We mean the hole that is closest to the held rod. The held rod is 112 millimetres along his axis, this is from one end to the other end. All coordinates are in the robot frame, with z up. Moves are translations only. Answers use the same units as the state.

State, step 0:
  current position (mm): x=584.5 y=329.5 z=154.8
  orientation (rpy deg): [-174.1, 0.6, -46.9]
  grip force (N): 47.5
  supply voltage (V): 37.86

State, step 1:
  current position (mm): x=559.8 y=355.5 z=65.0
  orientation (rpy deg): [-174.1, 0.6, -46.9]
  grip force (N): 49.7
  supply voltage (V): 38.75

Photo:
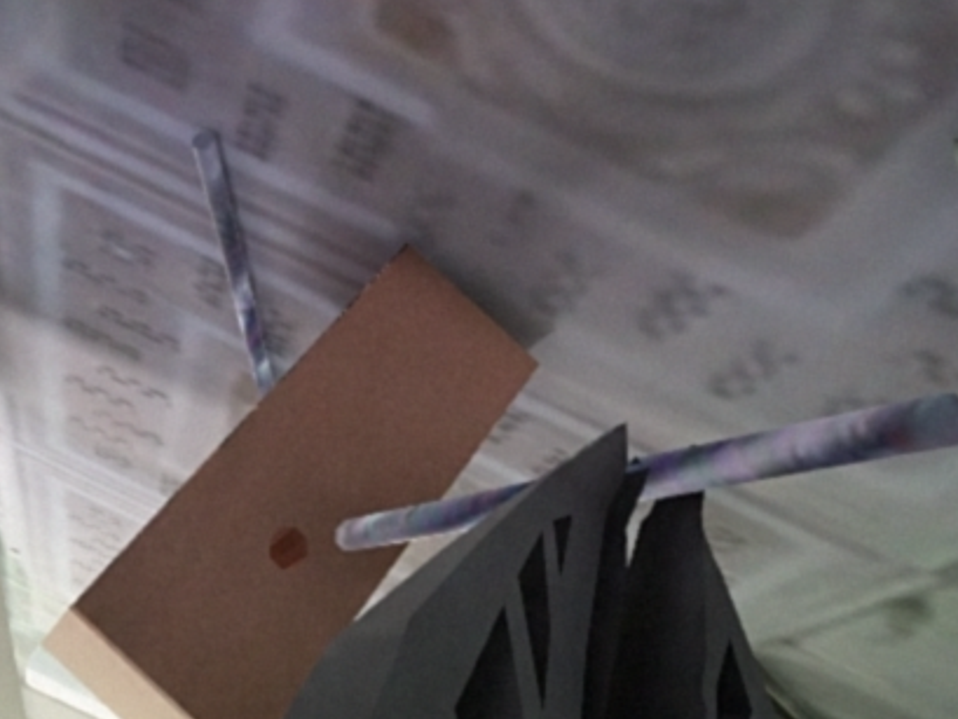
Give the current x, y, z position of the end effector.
x=559.8 y=355.5 z=65.0
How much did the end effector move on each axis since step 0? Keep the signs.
x=-24.7 y=26.0 z=-89.8
